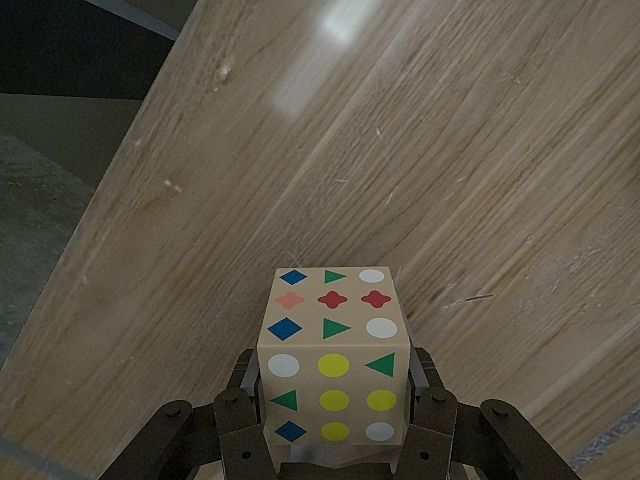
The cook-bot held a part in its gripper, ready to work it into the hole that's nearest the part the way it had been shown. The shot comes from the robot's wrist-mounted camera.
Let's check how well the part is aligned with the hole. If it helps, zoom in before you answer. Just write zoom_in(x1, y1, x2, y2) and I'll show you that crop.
zoom_in(220, 170, 530, 480)
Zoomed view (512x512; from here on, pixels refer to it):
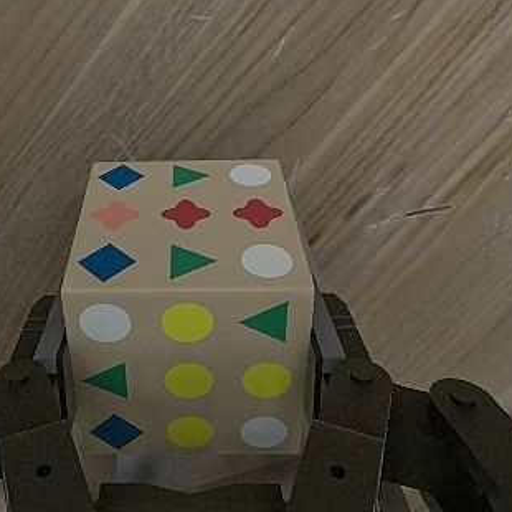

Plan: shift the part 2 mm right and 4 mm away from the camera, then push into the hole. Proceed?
No. Tilt the part's back end 17 deg left and 13 deg away from the camera, pivoting on its leading end. Then make that move, and push it straight in.

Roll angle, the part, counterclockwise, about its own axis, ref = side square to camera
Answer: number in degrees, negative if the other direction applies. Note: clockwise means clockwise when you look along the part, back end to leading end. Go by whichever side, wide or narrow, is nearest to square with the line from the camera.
0

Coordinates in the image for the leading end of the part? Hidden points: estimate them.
(189, 367)

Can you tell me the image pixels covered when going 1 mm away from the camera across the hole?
2.3

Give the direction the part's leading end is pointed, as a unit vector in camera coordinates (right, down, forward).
[0.03, 0.90, 0.44]

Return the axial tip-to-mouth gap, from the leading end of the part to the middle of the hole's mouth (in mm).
15 mm

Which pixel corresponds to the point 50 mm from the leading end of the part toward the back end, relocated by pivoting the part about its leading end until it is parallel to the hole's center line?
(123, 233)

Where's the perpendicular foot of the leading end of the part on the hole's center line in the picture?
(192, 357)

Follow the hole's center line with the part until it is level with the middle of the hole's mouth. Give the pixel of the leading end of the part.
(207, 403)
